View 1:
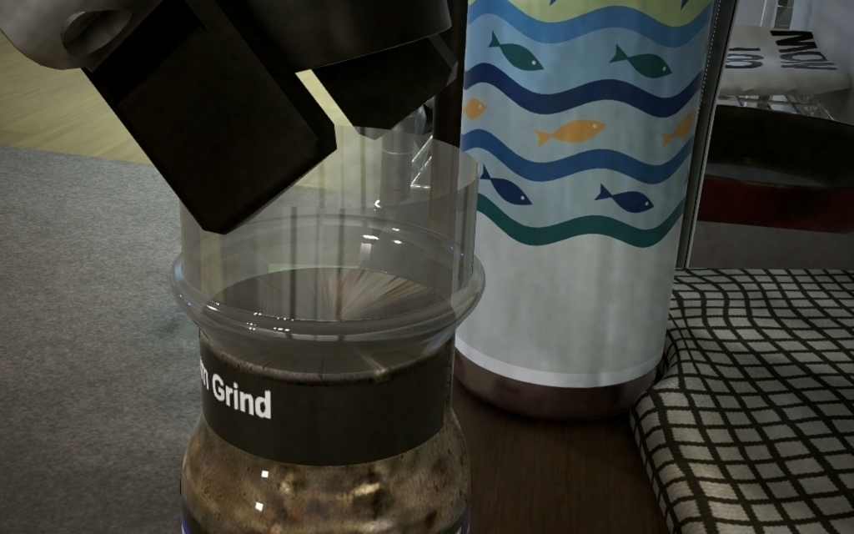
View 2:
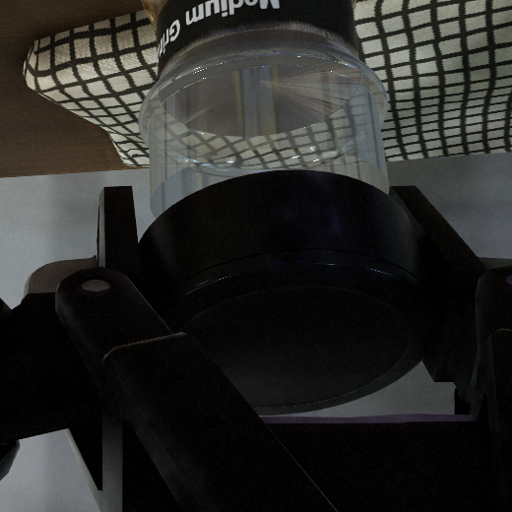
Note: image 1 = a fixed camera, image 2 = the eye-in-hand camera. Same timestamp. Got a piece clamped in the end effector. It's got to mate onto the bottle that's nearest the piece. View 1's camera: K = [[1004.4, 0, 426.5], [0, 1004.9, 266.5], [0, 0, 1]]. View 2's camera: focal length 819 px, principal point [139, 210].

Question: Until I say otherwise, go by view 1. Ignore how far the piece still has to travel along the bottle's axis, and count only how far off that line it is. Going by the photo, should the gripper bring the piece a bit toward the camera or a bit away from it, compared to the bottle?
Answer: A bit toward the camera, 1.4 mm.

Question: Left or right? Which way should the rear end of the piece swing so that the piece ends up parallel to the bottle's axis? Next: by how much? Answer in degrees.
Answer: Right, 15 degrees

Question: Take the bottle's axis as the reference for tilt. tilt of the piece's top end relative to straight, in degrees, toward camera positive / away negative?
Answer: -7°

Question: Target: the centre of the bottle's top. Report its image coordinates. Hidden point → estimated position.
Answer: [329, 261]

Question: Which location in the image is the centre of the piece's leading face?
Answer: [288, 64]

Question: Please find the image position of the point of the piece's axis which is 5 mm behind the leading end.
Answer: [280, 31]

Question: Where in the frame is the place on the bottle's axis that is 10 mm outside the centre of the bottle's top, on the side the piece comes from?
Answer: [330, 204]

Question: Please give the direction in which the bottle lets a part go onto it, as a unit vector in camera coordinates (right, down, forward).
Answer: [-0.05, 0.93, 0.37]

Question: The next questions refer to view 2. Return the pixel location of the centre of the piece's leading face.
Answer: [271, 261]

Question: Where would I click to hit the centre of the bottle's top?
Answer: [261, 128]

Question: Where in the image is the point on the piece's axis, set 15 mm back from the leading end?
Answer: [282, 330]

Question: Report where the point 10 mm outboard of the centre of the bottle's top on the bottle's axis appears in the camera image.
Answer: [264, 170]

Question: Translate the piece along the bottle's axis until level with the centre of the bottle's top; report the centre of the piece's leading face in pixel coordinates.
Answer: [259, 112]

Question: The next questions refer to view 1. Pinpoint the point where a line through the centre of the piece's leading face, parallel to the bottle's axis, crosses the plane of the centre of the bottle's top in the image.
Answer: [289, 258]
